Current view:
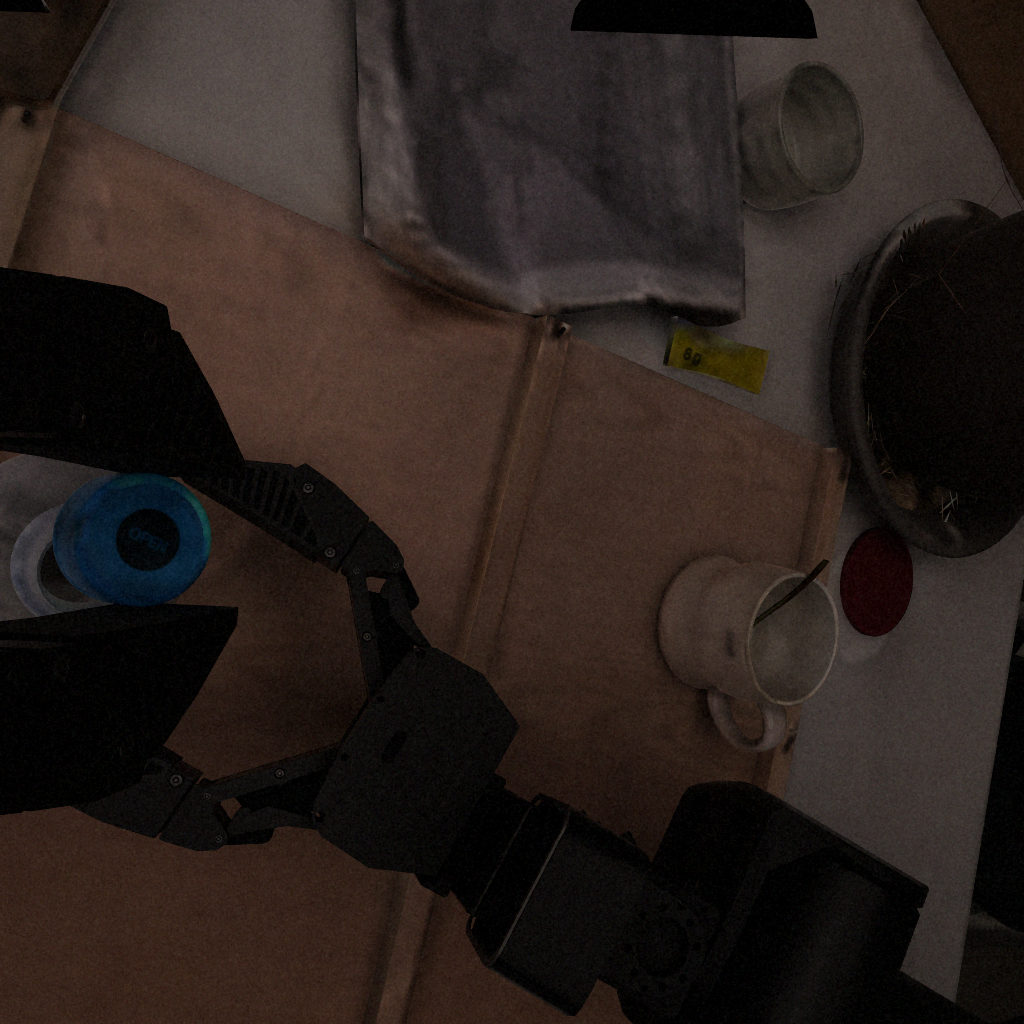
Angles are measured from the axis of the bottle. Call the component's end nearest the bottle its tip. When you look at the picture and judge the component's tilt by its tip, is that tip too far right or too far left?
The tip is too far left.
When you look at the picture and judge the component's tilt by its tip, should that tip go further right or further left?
The tip should go further right.
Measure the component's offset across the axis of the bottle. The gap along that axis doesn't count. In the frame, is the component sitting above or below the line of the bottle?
Above
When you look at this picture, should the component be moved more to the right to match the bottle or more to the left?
left
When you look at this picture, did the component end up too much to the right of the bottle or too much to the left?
right
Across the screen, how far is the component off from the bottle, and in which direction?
6.3 mm to the right
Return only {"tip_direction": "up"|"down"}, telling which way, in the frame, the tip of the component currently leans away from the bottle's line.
{"tip_direction": "down"}
